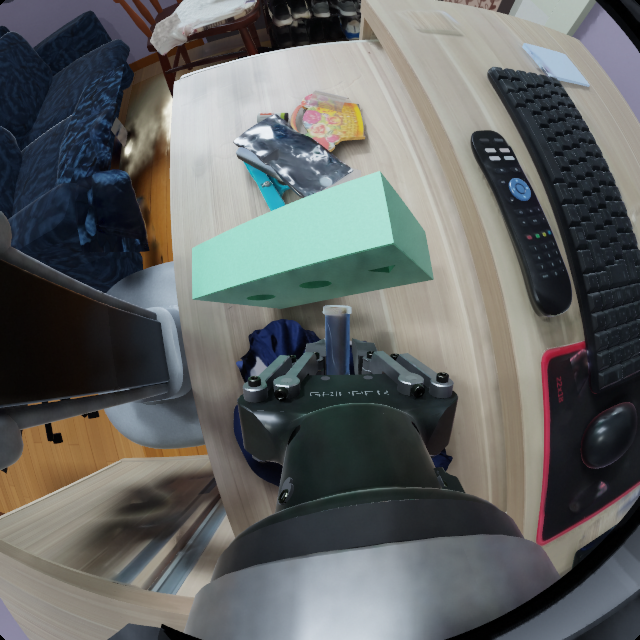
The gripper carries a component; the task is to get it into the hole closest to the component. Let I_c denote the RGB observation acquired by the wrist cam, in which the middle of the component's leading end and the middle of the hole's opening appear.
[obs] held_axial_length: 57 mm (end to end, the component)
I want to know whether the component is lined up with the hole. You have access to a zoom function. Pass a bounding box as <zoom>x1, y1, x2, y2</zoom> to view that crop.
<zoom>280, 260, 410, 390</zoom>
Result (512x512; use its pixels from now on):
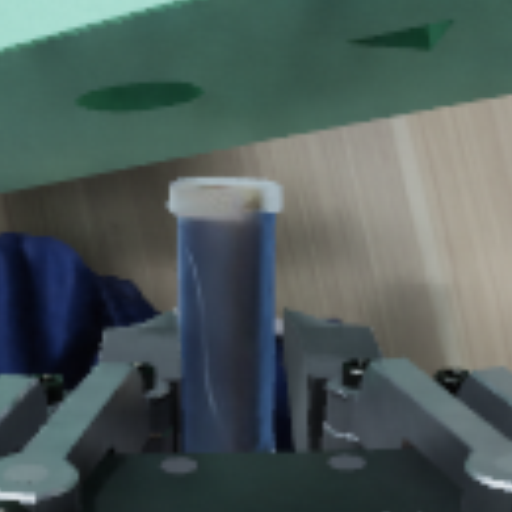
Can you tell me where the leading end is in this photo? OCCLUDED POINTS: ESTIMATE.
[224, 181]
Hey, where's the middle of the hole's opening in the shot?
[139, 97]
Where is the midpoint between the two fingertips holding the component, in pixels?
[227, 317]
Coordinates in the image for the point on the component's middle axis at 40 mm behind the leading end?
[220, 394]
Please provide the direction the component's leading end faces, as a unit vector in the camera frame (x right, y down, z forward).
[0.01, -0.99, -0.11]
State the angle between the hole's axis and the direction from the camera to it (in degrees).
78°
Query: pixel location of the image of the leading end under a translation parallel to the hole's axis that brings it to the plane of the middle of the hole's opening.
[215, 94]
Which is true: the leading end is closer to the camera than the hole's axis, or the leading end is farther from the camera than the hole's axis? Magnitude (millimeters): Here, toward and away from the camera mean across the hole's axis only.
Hard to tell from this view: somewhere between 3 mm farther and 17 mm farther. I'd look again from closer, or from another side.
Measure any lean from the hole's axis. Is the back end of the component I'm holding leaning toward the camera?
No.
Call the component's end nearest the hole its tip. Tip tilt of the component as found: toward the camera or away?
As found, the tip is tilted 12° toward the camera.
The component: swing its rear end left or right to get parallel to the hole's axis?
Right
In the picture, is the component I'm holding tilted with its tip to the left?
No
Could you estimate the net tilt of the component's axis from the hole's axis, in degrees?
14°
